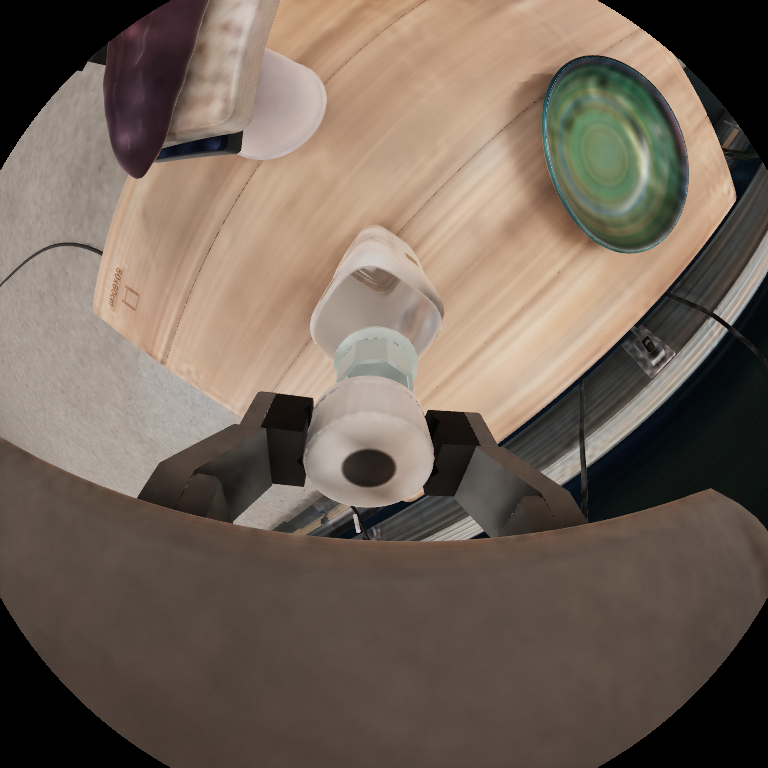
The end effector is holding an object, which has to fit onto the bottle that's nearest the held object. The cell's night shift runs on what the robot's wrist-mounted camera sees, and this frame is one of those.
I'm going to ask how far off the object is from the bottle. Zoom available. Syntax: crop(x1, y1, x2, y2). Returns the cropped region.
crop(250, 310, 450, 510)
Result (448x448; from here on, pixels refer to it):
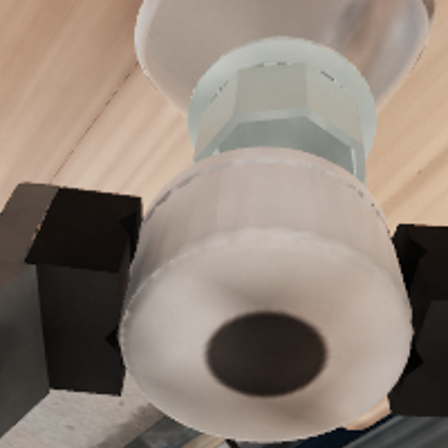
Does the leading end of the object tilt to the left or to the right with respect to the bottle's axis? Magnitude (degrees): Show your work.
Leading end at (264, 257)
10 mm back along its center line: (265, 310)
If it were straight, that would be at (262, 316)
The difference has a component of 2.8 px to the right
At about 8.84 px/mm, that's 2.8 / 8.84 = 0.3 mm
Its rear end leans asin(0.3 / 10) = 2° that way, so its leading end points to the left
So: 2° left
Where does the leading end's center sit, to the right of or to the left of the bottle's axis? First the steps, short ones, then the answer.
Leading end at (264, 257), bottle at (281, 184)
Gap along the axis ≈ 16.3 mm
Pushed straight on, it lands at (267, 180)
Its miss has a component of 14.5 px to the left
Scale that way ≈ 6.95 px/mm
Offset = 14.5 / 6.95 = 2.1 mm
So: left
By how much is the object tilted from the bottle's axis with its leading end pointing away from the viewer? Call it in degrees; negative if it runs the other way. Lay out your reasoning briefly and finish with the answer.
If it were straight, the object would be seen about 43° from end-on
It's seen about 37° from end-on
Its rear end leans 43 - 37 = 6° toward the viewer, so its leading end points away from the viewer
So: 6
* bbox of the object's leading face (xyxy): [138, 144, 389, 347]
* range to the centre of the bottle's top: 9.8 cm
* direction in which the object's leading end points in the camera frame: [-0.05, -0.49, 0.87]
